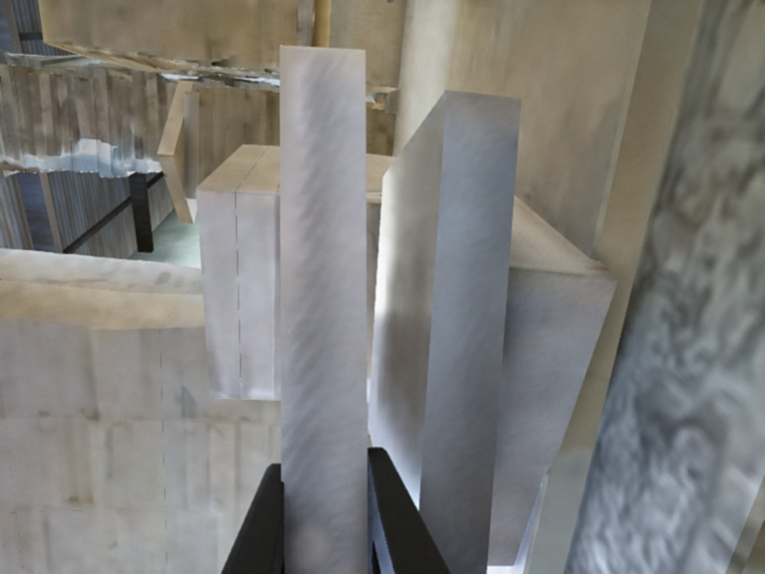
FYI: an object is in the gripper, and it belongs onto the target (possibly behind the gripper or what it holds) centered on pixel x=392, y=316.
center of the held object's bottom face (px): (348, 312)
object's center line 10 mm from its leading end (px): (312, 312)
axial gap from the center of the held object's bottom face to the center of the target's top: 13.5 mm
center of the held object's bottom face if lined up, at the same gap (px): (347, 313)
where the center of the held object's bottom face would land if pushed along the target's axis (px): (397, 315)

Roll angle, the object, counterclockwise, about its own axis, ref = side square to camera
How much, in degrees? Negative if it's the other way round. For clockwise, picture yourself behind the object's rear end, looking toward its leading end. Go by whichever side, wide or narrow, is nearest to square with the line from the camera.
-3

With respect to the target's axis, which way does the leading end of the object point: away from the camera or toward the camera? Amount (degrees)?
0 deg

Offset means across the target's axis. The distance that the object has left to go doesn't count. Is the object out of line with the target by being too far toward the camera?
Yes

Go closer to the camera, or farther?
Farther.

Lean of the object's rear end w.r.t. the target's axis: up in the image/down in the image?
down

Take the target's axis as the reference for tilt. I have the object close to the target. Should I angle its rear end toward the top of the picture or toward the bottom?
Top

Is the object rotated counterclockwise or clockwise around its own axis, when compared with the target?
counterclockwise

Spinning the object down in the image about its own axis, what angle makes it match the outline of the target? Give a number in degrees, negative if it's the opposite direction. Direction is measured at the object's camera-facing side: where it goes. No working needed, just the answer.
2
